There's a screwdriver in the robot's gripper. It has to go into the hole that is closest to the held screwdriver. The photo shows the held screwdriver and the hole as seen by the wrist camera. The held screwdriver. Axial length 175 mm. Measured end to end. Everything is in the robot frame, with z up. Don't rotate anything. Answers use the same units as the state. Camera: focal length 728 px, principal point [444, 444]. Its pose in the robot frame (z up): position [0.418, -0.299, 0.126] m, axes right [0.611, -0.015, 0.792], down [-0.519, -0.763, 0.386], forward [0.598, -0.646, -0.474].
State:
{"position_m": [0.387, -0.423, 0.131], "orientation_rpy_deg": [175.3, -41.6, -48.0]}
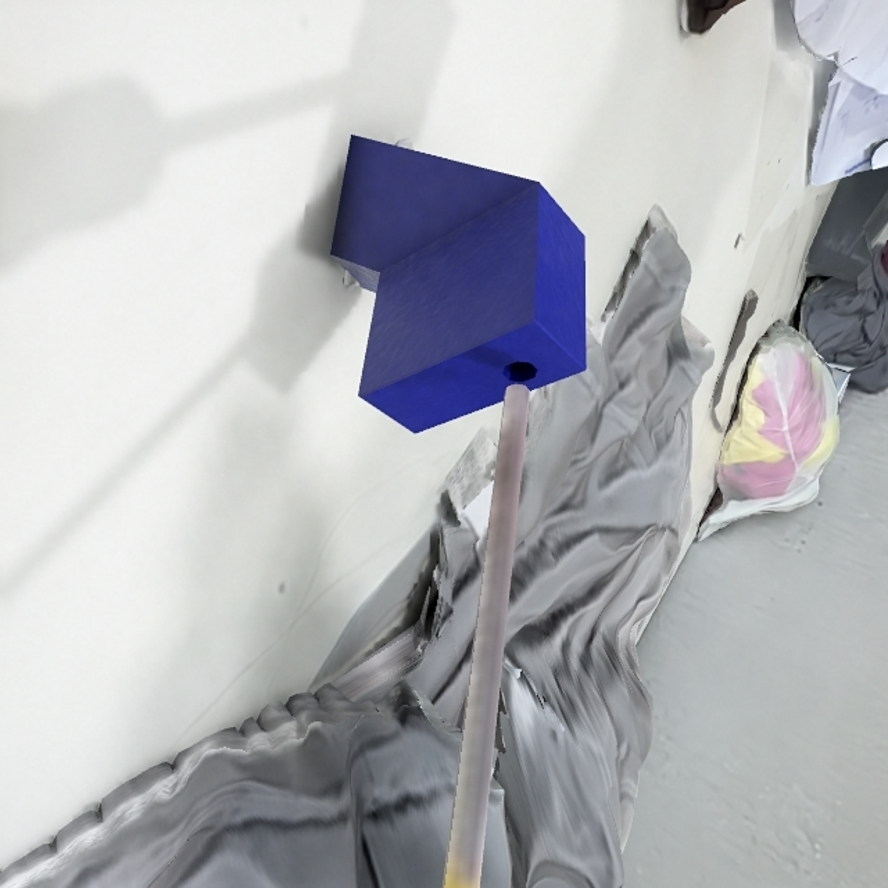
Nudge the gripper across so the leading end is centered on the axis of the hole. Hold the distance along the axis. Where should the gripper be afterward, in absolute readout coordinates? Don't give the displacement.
[0.388, -0.425, 0.131]

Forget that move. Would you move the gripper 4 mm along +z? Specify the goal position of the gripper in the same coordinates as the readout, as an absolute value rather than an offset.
[0.387, -0.423, 0.135]
